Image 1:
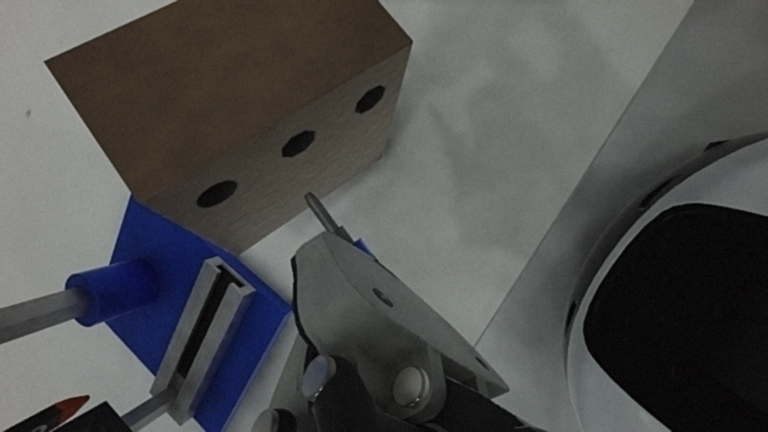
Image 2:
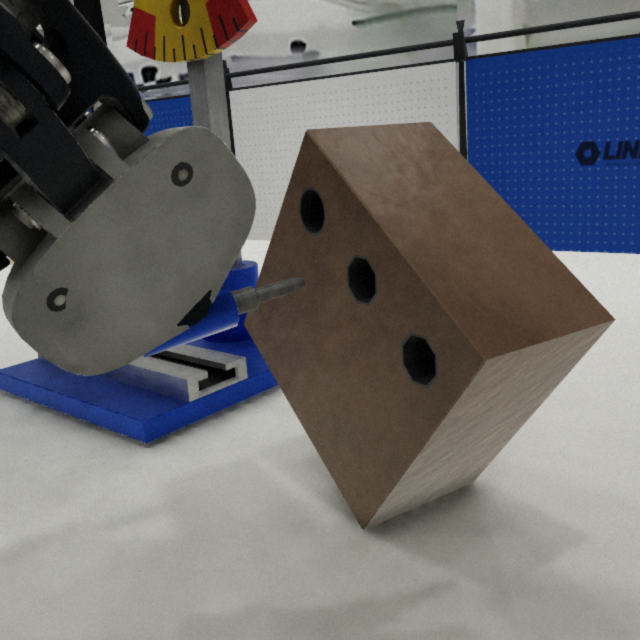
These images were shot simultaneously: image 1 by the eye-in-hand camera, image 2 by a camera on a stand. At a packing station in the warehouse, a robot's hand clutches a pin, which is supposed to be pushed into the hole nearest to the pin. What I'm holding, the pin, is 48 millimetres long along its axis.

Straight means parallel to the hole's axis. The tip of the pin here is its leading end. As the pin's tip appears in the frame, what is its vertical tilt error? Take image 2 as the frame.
Tip tilted up
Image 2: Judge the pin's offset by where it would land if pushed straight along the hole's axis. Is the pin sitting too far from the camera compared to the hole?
Yes
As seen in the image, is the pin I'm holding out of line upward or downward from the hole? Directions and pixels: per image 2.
upward
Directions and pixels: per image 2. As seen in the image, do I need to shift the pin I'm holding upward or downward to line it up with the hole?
downward
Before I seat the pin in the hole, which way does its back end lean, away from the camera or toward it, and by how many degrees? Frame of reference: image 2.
Away from the camera, by 7.6 degrees.
